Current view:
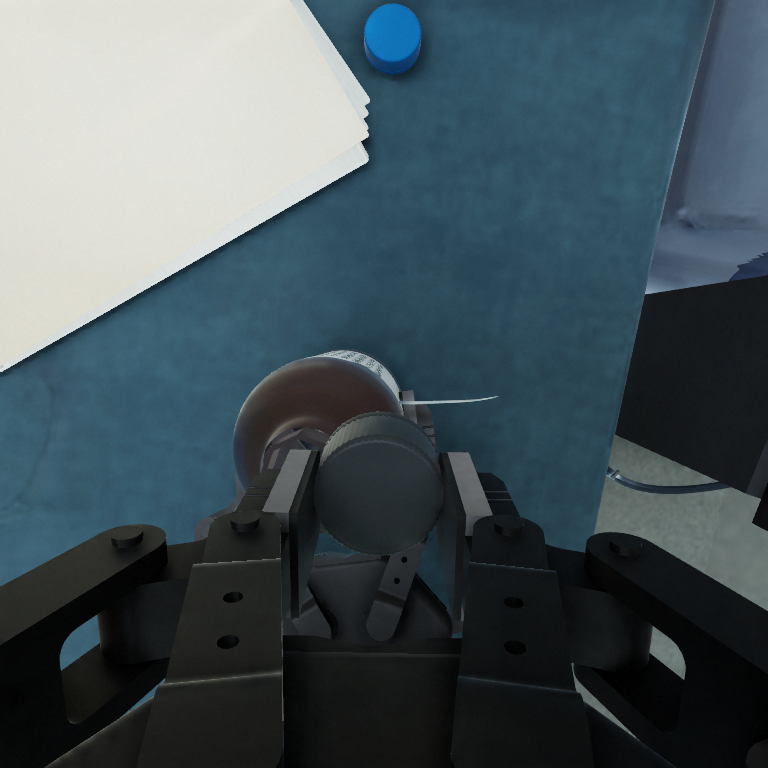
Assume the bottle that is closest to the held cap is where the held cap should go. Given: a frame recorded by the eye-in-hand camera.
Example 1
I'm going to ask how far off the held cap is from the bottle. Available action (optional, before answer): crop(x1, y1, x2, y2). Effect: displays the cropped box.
crop(170, 230, 590, 650)
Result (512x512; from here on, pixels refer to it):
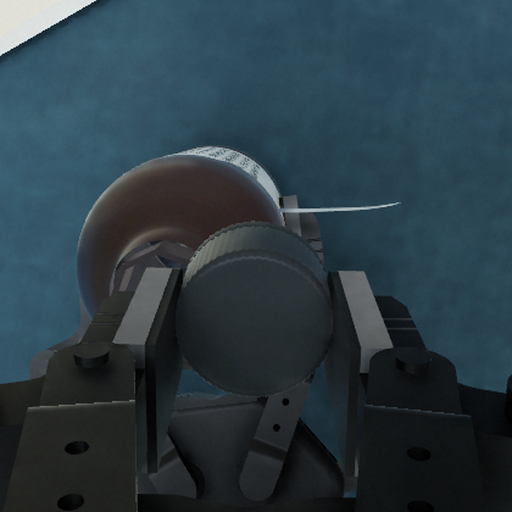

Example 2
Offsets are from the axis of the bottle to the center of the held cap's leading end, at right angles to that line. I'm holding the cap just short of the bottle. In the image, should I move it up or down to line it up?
down

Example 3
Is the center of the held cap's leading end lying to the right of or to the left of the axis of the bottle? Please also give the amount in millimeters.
right, 23.8 mm

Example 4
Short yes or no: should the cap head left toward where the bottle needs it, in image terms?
Yes

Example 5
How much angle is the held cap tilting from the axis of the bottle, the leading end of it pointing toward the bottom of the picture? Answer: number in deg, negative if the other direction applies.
-9

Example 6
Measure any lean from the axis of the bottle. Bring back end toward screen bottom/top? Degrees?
Toward screen top, 9°

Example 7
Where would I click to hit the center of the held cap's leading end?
(255, 289)

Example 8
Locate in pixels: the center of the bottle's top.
(159, 298)

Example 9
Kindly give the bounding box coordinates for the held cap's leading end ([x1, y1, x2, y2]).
[183, 220, 328, 356]

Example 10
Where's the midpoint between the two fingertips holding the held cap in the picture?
(254, 329)

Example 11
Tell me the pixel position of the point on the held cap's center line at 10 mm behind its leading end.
(254, 308)

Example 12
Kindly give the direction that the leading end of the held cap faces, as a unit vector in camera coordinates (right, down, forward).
[0.01, -0.24, 0.97]

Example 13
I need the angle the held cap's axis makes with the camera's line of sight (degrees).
21°

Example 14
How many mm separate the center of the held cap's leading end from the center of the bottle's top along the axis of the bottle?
Hard to tell when looking along the axis: roughly 17 to 38 mm. A side view would settle it.

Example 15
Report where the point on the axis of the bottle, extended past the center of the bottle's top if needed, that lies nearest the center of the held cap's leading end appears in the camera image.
(141, 328)

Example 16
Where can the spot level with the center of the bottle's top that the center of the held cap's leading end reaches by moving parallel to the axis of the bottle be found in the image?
(257, 265)

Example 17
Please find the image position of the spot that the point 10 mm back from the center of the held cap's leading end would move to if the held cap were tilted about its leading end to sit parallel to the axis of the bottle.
(255, 300)

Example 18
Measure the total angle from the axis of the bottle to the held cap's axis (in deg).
9°
